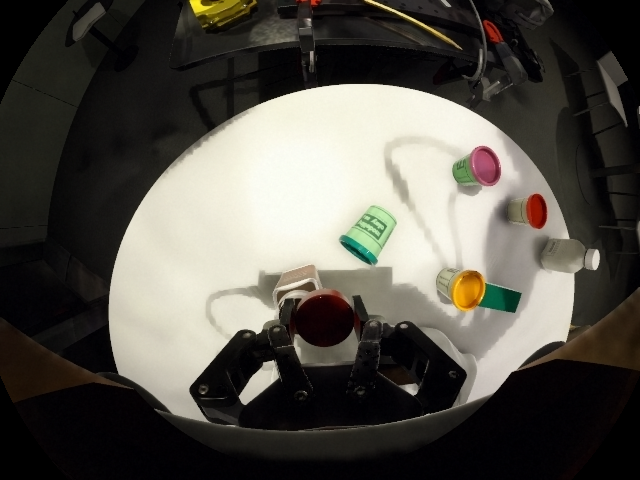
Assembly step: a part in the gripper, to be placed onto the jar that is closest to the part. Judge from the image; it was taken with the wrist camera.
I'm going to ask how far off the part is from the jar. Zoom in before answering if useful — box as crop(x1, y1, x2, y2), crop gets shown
crop(240, 220, 420, 400)
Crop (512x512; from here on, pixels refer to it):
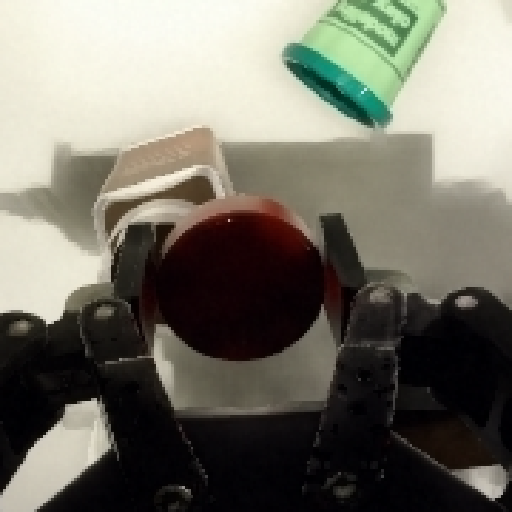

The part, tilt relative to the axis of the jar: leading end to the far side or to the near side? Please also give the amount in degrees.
1° to the near side
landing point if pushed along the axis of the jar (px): (239, 263)
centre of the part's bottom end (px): (239, 269)
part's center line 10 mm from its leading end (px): (241, 284)
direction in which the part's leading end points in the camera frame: [-0.02, -0.10, 1.00]
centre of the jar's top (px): (167, 276)
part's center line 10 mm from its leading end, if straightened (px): (241, 283)

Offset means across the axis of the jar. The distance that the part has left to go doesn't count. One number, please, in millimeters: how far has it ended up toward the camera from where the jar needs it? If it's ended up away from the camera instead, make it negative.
+4.1 mm
